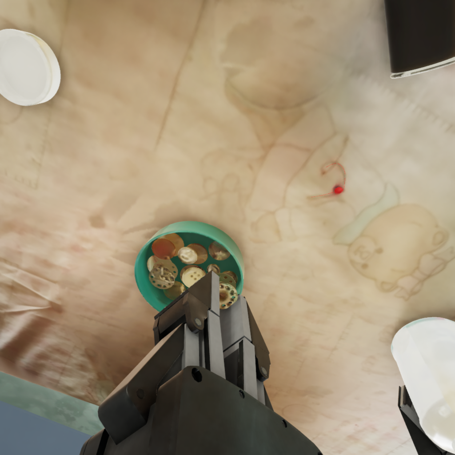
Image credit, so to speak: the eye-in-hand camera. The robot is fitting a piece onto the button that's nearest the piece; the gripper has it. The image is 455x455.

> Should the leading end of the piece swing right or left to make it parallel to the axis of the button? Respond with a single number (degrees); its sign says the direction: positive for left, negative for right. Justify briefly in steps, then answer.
Leading end at (220, 285)
10 mm back along its center line: (220, 295)
If it were straight, that would be at (218, 295)
The difference has a component of 2.1 px right
At about 1.57 px/mm, that's 2.1 / 1.57 = 1.3 mm
Its rear end leans asin(1.3 / 10) = 7° that way, so its leading end points left
=> -7
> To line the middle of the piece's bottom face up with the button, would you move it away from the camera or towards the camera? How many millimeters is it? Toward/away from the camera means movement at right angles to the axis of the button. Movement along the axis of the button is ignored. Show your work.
Leading end at (220, 285), button at (219, 251)
Gap along the axis ≈ 39.9 mm
Pushed straight on, it lands at (227, 255)
Its miss has a component of 2.3 px away from the camera
Scale that way ≈ 1.11 px/mm
Offset = 2.3 / 1.11 = 2.1 mm
=> 2.1 mm towards
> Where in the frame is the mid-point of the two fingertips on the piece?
(214, 298)
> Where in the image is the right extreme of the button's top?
(230, 253)
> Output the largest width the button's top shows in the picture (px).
23
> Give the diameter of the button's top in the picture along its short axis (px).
20
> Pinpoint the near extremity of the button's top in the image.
(221, 241)
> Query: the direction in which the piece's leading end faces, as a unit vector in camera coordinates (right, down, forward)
[-0.03, -0.44, 0.90]
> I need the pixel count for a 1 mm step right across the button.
1.3
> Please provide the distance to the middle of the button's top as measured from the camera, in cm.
24.4 cm
